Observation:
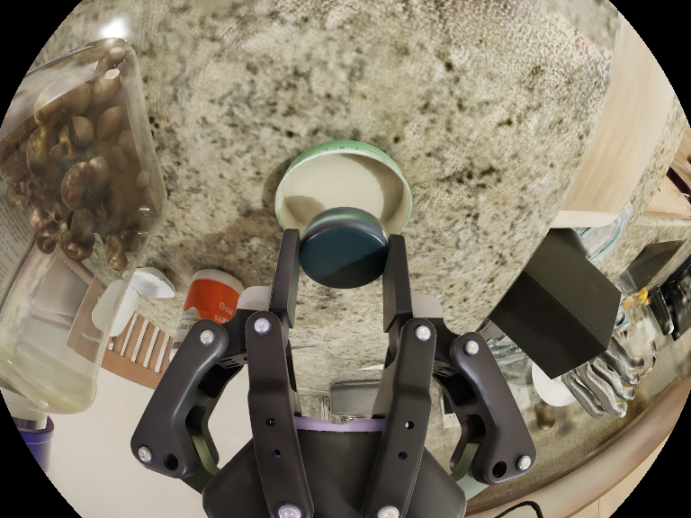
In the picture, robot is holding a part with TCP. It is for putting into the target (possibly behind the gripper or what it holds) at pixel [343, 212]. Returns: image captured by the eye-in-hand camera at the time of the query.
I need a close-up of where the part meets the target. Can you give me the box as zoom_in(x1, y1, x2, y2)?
zoom_in(220, 60, 470, 310)
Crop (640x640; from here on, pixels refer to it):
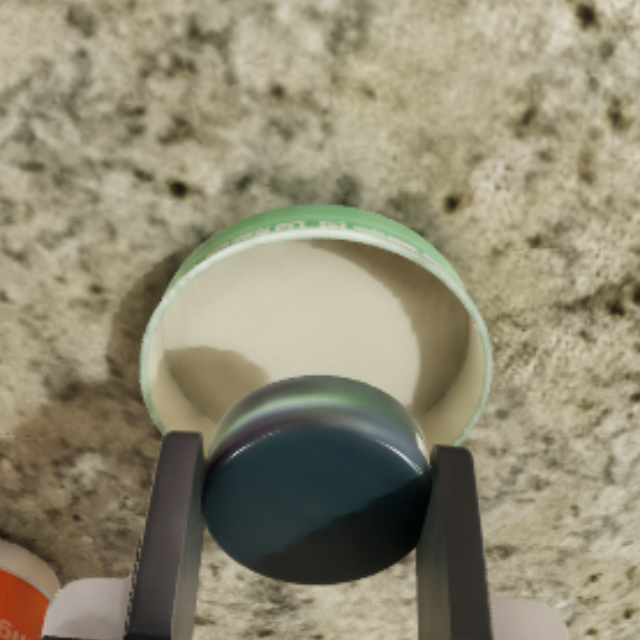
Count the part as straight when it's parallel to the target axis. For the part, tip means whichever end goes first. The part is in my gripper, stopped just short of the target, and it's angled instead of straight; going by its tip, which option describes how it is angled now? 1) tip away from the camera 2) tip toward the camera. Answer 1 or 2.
1
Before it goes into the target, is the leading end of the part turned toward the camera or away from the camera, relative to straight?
away
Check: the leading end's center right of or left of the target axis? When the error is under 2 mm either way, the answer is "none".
none
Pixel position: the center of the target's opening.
(316, 390)
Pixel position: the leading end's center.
(317, 464)
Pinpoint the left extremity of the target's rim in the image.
(149, 396)
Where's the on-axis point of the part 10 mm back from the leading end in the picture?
(318, 503)
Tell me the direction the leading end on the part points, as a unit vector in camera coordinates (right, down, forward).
[-0.02, -0.71, 0.70]
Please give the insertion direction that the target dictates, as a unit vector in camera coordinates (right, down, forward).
[-0.02, -0.78, 0.62]
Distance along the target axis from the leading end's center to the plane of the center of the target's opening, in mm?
21 mm
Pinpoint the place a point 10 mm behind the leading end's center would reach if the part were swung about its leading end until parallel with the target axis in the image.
(318, 506)
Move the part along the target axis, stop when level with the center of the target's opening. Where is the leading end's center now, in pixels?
(316, 389)
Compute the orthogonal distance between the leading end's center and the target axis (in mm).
0
